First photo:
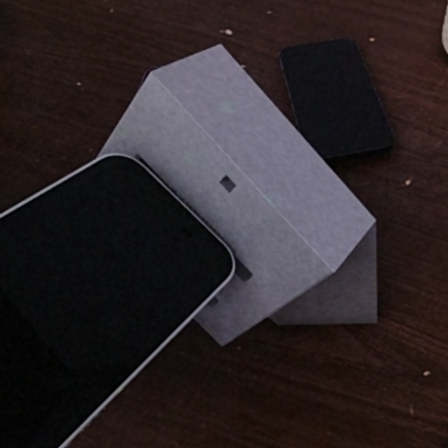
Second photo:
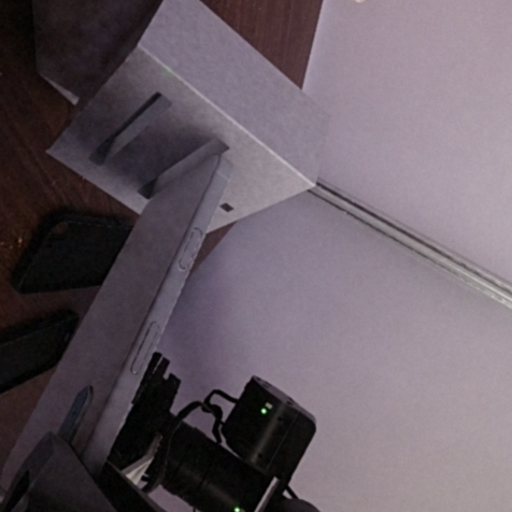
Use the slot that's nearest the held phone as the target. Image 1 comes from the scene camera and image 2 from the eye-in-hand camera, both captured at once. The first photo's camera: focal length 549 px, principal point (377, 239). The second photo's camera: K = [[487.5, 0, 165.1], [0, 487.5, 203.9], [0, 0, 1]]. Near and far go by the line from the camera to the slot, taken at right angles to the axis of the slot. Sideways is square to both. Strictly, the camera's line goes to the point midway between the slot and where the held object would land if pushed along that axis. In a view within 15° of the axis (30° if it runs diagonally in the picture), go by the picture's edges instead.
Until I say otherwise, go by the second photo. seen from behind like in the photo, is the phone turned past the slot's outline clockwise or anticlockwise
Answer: anticlockwise

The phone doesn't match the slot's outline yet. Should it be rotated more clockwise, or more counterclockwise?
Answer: It should be rotated more clockwise.

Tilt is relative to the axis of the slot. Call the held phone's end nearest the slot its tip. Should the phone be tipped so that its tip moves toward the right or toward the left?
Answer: Its tip should move toward the left.

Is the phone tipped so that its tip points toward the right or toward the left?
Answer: Its tip points toward the right.

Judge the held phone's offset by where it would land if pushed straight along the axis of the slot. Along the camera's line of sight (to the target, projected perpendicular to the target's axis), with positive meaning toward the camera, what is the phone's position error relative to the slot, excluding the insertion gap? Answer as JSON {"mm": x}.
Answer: {"mm": 4}

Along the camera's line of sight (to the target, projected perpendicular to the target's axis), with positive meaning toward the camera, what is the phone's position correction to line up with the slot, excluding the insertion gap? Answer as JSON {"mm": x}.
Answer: {"mm": -4}

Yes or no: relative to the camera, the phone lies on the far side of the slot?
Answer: No

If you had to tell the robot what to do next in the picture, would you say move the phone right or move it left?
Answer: I'd say move it left.

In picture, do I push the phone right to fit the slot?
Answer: No

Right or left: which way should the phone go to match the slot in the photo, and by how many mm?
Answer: Left, 7 mm
